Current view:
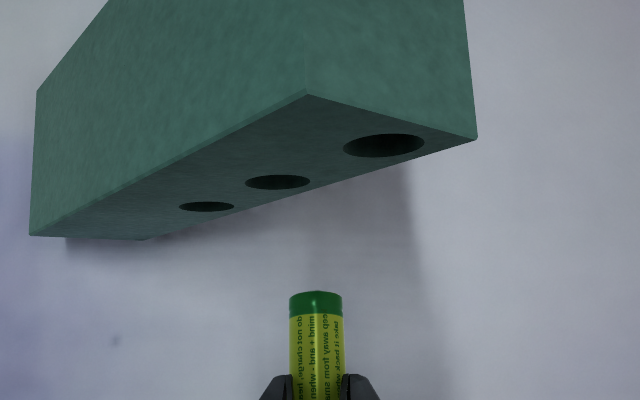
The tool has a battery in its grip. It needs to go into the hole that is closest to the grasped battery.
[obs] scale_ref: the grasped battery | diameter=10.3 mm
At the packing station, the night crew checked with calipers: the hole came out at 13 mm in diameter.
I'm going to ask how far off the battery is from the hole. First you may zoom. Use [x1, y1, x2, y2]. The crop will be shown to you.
[180, 40, 540, 400]
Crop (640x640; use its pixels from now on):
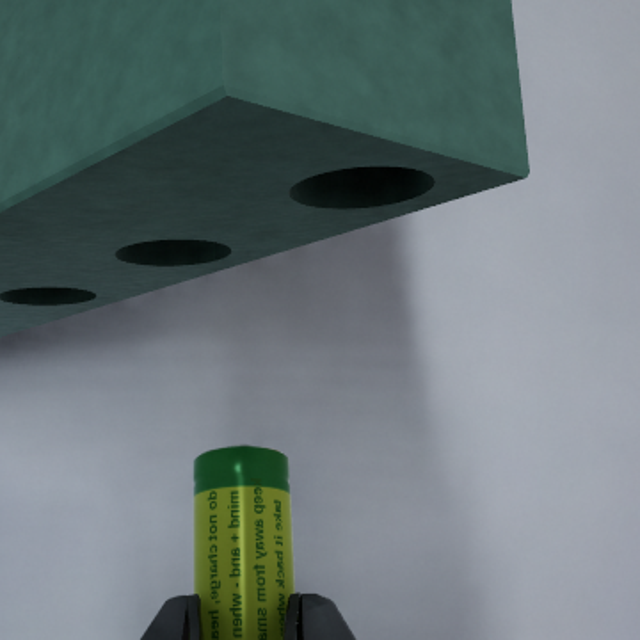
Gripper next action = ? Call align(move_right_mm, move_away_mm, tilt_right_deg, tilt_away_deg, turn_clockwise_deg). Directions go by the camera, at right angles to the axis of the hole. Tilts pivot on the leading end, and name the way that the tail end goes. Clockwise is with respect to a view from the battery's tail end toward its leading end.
align(-6.5, 0.4, 2, 14, 0)
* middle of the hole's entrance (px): (173, 253)
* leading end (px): (240, 447)
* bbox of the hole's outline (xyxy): [114, 239, 231, 266]
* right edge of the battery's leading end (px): (287, 446)
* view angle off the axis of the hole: 76.9°
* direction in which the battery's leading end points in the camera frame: [-0.03, -0.91, 0.42]
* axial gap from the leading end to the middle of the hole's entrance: 22 mm
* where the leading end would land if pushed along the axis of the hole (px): (231, 250)
